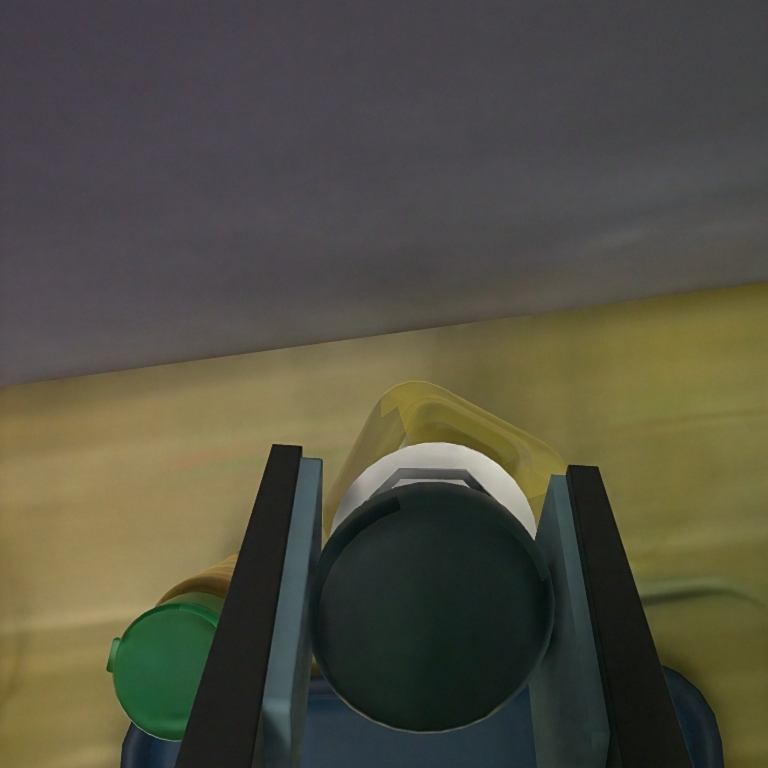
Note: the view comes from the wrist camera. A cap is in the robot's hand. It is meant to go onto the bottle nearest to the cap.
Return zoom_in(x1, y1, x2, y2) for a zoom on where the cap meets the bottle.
zoom_in(200, 348, 620, 768)
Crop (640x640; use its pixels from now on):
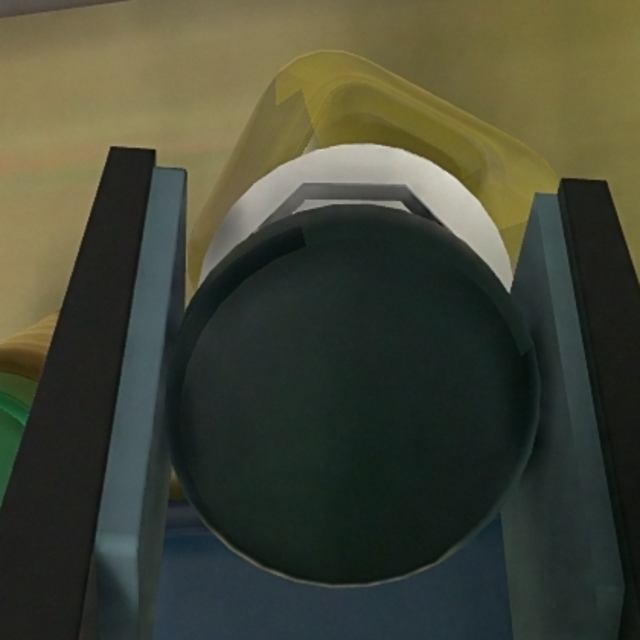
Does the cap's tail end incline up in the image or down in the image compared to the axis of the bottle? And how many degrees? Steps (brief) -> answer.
Leading end at x=347, y=380
10 mm back along its center line: x=353, y=413
If it were straight, that would be at x=342, y=403
The difference has a component of 9.5 px down in the image
At about 12.35 px/mm, that's 9.5 / 12.35 = 0.8 mm
Its tail end leans asin(0.8 / 10) = 5° that way, so its leading end points up in the image
Final answer: Down, 5 deg
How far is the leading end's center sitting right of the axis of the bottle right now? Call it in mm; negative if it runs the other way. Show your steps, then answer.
Leading end at x=347, y=380, bottle at x=352, y=314
Gap along the axis ≈ 11.6 mm
Pushed straight on, it lands at x=351, y=357
Its miss has a component of 1.0 px left
Scale that way ≈ 10.19 px/mm
Offset = 1.0 / 10.19 = 0.1 mm
Final answer: -0.1
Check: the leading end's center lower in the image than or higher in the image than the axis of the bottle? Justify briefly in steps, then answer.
Leading end at x=347, y=380, bottle at x=352, y=314
Gap along the axis ≈ 11.6 mm
Pushed straight on, it lands at x=351, y=357
Its miss has a component of 43.1 px down in the image
Scale that way ≈ 10.27 px/mm
Offset = 43.1 / 10.27 = 4.2 mm
Final answer: Lower
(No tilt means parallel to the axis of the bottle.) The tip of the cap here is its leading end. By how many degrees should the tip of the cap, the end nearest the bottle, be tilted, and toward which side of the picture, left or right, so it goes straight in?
5° to the right
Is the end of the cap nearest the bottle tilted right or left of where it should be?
left
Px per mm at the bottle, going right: 10.2
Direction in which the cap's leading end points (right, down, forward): [0.00, -0.03, 1.00]
